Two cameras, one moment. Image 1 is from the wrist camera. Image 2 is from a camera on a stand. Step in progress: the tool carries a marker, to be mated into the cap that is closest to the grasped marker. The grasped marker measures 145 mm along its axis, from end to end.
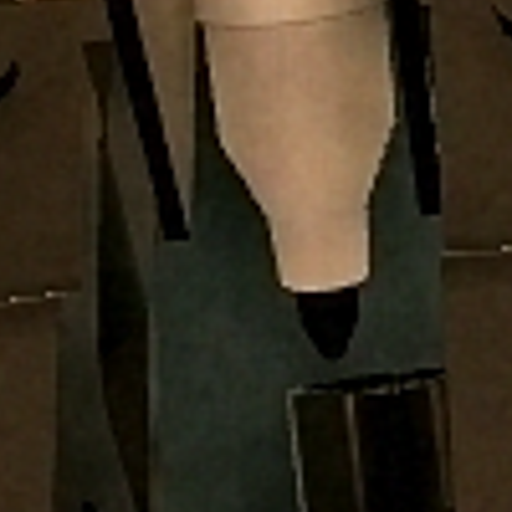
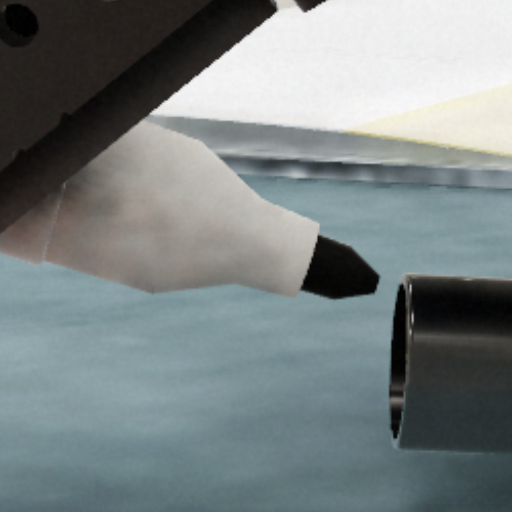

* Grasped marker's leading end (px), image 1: (333, 356)
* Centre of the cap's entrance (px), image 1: (383, 379)
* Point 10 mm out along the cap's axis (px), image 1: (366, 247)
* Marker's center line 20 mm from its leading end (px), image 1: (302, 90)
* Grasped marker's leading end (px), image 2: (376, 284)
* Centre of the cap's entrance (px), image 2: (398, 361)
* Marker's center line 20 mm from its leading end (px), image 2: (140, 205)
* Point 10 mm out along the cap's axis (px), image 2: (278, 356)
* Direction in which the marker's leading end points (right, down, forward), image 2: [0.94, 0.30, 0.14]
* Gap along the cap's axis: 2.5 mm
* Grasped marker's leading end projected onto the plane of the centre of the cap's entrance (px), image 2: (407, 285)
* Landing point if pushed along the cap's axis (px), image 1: (338, 391)

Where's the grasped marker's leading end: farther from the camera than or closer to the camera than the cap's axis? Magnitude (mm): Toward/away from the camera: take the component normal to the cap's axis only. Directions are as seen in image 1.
Closer, 6.9 mm

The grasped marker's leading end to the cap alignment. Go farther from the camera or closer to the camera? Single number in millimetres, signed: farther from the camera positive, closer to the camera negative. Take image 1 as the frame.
6.9

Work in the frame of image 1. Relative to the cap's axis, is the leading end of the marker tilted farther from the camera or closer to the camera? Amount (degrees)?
Farther, 16 deg

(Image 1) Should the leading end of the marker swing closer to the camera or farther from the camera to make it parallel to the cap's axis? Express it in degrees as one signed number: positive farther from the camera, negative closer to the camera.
-16
